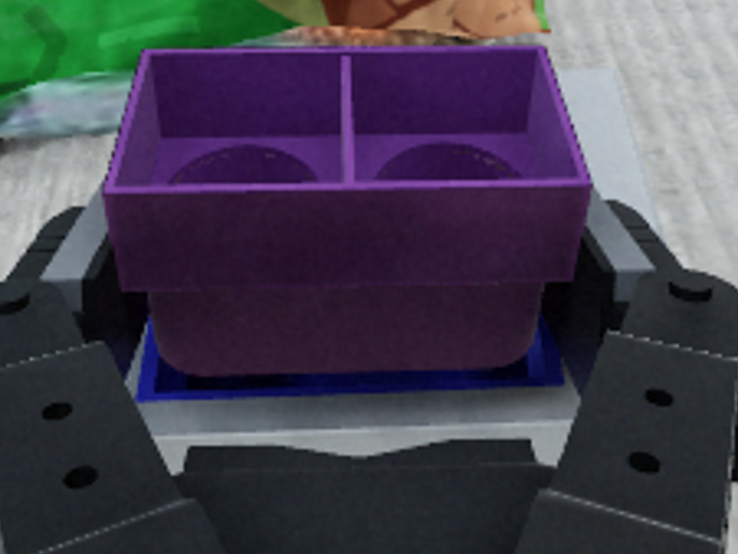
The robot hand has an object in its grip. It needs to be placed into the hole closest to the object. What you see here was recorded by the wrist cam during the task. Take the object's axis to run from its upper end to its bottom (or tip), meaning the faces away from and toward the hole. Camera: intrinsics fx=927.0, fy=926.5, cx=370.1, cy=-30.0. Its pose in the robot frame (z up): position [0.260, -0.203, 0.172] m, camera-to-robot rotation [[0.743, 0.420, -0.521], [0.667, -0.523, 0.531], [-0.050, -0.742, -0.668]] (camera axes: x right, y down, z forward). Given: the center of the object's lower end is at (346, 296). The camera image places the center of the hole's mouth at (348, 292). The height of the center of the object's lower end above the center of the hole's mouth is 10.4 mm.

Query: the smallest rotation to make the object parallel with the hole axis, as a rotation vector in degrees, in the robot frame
[11, 4, 0]
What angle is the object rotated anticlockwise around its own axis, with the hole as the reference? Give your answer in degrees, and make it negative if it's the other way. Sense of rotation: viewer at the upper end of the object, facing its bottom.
+1.7
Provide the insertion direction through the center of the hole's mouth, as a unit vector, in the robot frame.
[0.00, 0.00, -1.00]
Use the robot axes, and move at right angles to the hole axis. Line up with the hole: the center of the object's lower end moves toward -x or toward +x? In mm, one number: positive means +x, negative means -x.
-4.6
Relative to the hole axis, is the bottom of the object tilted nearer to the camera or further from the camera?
nearer
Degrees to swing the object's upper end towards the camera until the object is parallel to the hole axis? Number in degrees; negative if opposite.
+10.3
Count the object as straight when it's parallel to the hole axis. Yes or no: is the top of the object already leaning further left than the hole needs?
no
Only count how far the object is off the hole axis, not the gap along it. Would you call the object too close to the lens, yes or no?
Yes
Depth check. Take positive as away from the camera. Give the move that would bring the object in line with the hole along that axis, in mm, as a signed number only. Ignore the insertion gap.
+6.5
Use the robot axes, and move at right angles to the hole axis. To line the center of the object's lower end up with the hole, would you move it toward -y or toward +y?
+y
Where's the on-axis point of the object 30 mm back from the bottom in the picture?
(347, 158)
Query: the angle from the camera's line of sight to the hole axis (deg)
29.1 degrees
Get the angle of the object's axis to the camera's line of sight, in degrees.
39.4 degrees
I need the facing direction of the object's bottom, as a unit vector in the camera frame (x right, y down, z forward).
[-0.02, 0.86, 0.52]
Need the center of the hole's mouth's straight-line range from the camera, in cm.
17.3 cm
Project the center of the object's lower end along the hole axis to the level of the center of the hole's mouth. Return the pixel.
(350, 327)
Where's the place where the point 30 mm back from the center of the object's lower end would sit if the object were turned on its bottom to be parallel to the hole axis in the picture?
(331, 189)
